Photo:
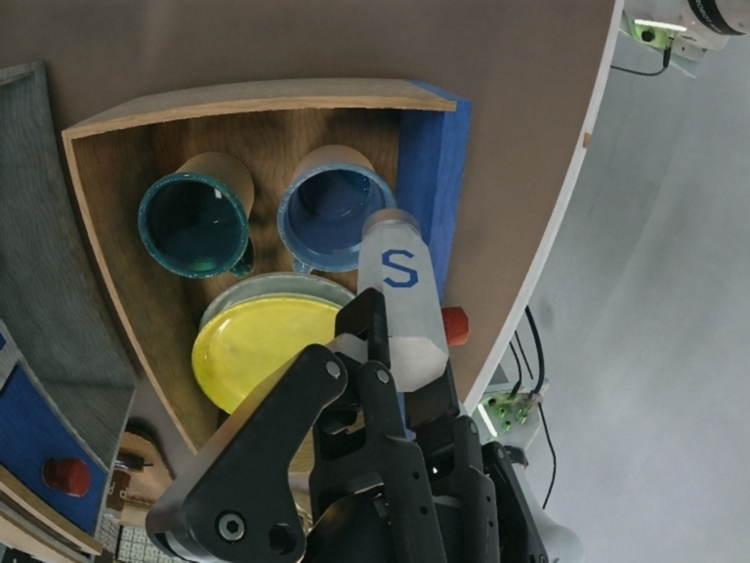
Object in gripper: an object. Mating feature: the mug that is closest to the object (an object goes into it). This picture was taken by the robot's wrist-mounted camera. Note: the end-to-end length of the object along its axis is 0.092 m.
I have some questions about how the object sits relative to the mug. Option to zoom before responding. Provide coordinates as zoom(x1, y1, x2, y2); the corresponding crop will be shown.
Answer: zoom(160, 80, 520, 440)
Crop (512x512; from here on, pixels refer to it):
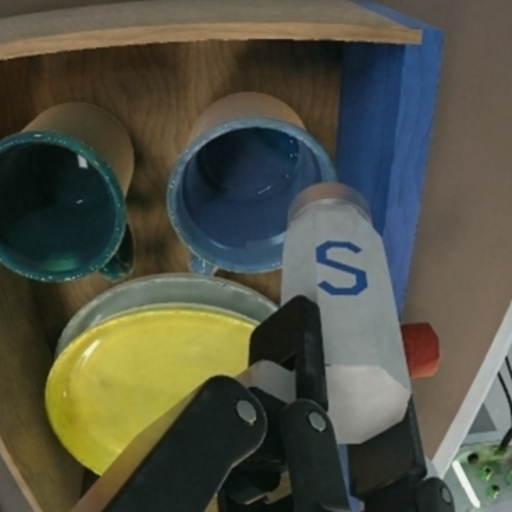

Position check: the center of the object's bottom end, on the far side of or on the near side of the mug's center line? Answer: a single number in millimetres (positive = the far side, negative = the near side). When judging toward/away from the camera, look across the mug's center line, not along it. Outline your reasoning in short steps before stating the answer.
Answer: Leading end at (328, 215), mug at (253, 201)
Gap along the axis ≈ 31.3 mm
Pushed straight in, it lands at (316, 182)
Its miss has a component of 4.1 px to the near side
Scale that way ≈ 2.04 px/mm
Offset = 4.1 / 2.04 = 2.0 mm
Answer: -2.0

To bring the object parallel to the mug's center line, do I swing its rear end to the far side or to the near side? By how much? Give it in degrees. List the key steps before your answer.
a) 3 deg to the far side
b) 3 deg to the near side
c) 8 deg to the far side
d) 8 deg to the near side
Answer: Leading end at (328, 215)
50 mm back along its center line: (335, 301)
If it were straight, that would be at (356, 290)
The difference has a component of 6.4 px to the far side
At about 2.51 px/mm, that's 6.4 / 2.51 = 2.5 mm
Its rear end leans asin(2.5 / 50) = 3° that way, so its leading end points to the near side
Answer: b

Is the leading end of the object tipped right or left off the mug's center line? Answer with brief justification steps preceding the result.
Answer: Leading end at (328, 215)
50 mm back along its center line: (335, 301)
If it were straight, that would be at (356, 290)
The difference has a component of 22.7 px left
At about 3.19 px/mm, that's 22.7 / 3.19 = 7.1 mm
Its rear end leans asin(7.1 / 50) = 8° that way, so its leading end points right
Answer: Right

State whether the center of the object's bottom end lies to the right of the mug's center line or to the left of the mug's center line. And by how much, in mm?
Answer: Right, 28.7 mm

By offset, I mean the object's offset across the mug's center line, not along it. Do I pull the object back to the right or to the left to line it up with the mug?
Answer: left

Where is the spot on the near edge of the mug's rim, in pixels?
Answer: (233, 129)

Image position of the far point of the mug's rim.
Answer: (271, 265)

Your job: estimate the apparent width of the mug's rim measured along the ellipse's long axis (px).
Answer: 157 px

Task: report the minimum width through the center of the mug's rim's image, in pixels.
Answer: 140 px

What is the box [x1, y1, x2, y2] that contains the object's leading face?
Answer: [289, 180, 368, 247]

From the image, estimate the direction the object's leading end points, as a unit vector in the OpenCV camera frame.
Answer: [-0.01, -0.64, 0.76]
